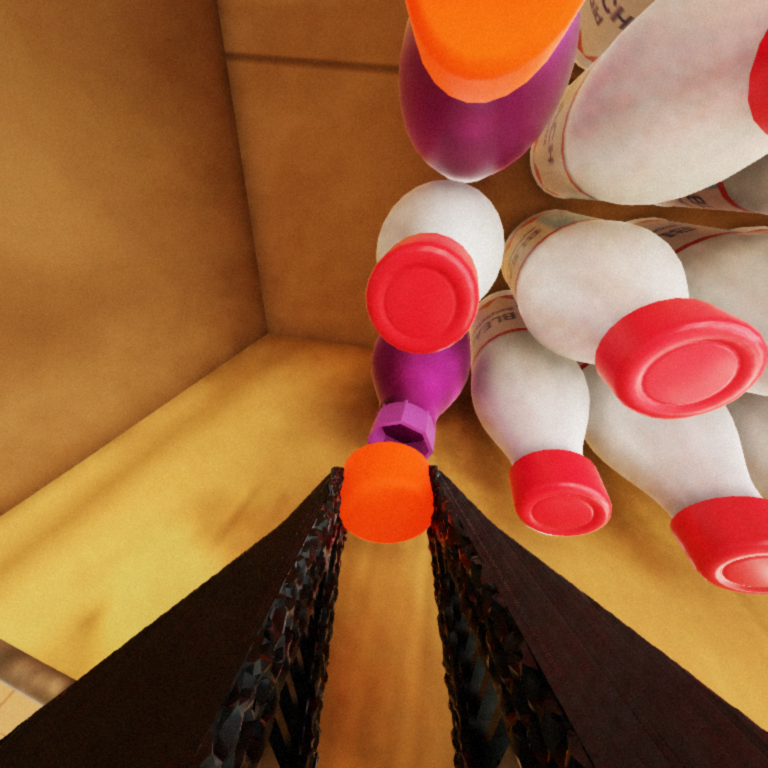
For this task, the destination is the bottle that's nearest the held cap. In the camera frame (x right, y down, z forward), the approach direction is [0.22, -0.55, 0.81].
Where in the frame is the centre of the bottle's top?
[399, 446]
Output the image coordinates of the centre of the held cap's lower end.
[386, 475]
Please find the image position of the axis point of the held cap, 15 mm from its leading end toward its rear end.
[386, 515]
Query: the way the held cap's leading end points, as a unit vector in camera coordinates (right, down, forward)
[0.00, -0.49, 0.87]
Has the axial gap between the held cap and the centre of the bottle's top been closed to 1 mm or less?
no
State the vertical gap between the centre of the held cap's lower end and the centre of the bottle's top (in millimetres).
12.9 mm
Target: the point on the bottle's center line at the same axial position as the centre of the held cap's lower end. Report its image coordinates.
[392, 473]
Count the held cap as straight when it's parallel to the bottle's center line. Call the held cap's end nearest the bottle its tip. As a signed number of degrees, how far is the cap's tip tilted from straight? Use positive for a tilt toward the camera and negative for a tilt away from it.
-7°
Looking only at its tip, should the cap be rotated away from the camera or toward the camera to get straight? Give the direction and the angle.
Toward the camera, 7°
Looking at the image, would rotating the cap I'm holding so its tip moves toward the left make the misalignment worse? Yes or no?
Yes
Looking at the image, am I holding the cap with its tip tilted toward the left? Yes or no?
Yes
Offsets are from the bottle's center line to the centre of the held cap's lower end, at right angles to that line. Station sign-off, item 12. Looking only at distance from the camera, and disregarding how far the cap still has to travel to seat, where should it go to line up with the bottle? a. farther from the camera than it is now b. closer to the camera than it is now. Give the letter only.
b
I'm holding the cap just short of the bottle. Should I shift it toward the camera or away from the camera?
I should shift it toward the camera.
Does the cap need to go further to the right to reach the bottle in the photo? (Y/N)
Y
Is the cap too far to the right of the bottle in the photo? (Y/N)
N
